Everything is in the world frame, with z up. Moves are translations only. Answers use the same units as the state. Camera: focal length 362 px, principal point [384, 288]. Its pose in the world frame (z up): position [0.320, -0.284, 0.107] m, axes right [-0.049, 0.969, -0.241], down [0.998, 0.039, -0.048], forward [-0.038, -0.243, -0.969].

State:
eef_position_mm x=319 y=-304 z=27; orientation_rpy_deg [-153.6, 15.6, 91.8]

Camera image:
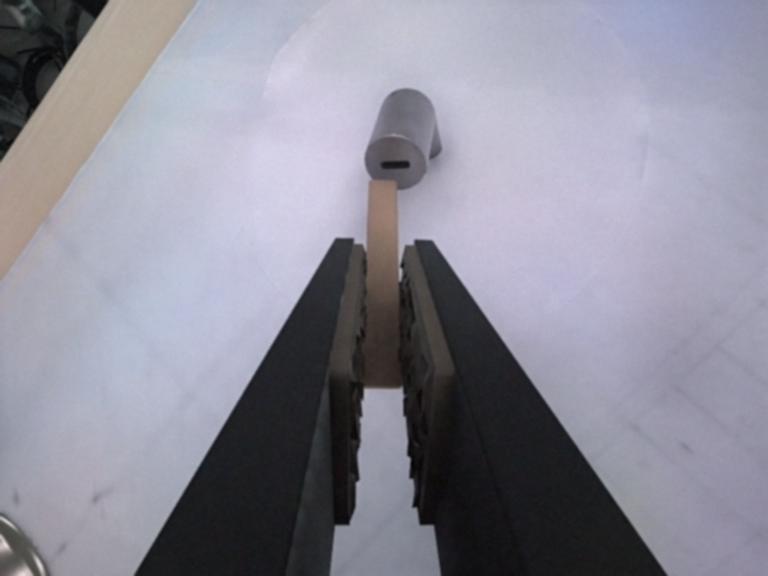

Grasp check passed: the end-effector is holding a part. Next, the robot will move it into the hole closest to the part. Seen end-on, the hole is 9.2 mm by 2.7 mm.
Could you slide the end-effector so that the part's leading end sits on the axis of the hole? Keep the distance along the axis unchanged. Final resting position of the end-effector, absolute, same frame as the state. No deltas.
x=317 y=-300 z=29
